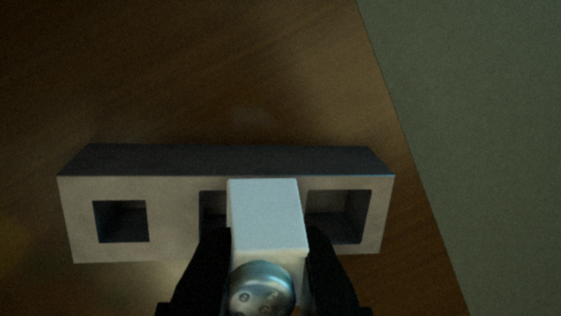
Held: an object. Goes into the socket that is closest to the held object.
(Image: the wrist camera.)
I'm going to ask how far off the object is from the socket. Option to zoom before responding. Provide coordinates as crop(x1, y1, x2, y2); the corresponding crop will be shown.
crop(140, 56, 400, 316)
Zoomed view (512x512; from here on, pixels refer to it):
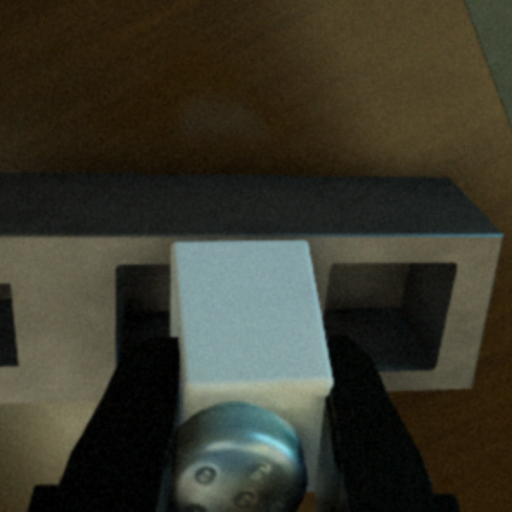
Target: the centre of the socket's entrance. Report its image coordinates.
(183, 322)
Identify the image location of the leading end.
(237, 298)
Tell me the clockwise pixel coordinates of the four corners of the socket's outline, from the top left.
(112, 264), (253, 263), (247, 375), (116, 379)
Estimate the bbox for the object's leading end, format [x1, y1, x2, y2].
[167, 238, 307, 355]
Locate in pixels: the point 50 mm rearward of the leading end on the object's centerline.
(250, 429)
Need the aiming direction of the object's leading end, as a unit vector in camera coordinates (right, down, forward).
[-0.10, -0.40, 0.91]
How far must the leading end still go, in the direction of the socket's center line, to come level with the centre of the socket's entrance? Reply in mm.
1 mm
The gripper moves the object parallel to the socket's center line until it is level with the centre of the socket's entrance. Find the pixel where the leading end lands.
(237, 296)
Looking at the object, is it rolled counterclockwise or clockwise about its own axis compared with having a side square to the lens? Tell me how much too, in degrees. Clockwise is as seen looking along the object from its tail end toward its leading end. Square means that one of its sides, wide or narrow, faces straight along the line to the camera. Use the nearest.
Clockwise, 6 degrees
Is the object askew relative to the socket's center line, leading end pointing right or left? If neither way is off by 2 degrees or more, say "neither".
neither
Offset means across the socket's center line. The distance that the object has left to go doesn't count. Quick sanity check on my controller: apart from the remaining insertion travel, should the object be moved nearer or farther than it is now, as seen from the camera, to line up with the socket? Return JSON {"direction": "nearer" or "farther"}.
{"direction": "farther"}
